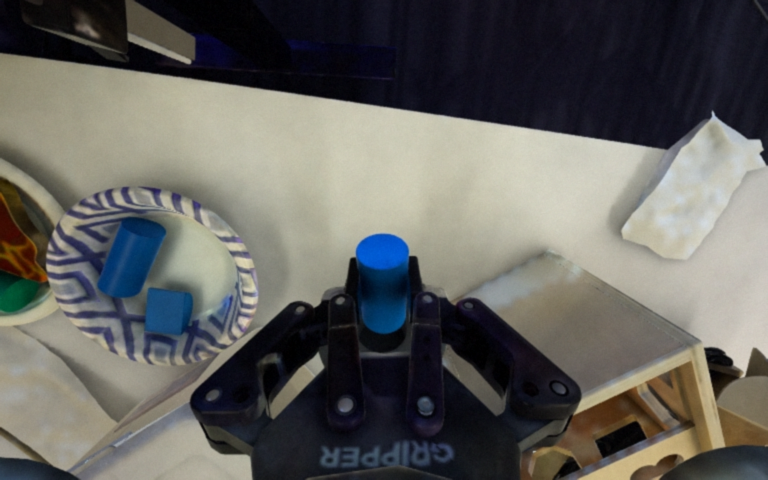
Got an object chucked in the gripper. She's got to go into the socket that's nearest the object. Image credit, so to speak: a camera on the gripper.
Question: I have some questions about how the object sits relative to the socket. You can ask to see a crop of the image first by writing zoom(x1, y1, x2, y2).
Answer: zoom(310, 250, 460, 400)
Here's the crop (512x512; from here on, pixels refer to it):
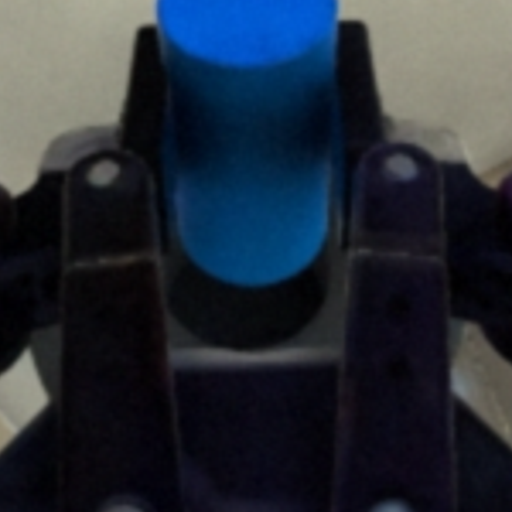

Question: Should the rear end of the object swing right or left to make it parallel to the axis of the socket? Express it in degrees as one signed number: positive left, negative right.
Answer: -1

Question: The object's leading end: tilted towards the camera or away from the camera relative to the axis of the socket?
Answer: Towards

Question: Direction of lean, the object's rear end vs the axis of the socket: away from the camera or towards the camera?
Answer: Away

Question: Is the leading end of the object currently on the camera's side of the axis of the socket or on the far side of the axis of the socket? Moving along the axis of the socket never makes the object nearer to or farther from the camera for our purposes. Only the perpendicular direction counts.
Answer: Far side

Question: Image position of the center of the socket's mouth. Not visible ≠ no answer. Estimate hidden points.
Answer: (244, 265)

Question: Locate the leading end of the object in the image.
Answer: (252, 221)

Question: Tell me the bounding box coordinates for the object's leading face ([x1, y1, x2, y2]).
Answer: [178, 162, 326, 286]

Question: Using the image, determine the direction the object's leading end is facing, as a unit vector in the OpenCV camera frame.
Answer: [0.02, 0.75, 0.66]

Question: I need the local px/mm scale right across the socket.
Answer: 4.9

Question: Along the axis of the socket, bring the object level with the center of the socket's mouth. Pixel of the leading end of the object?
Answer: (253, 248)
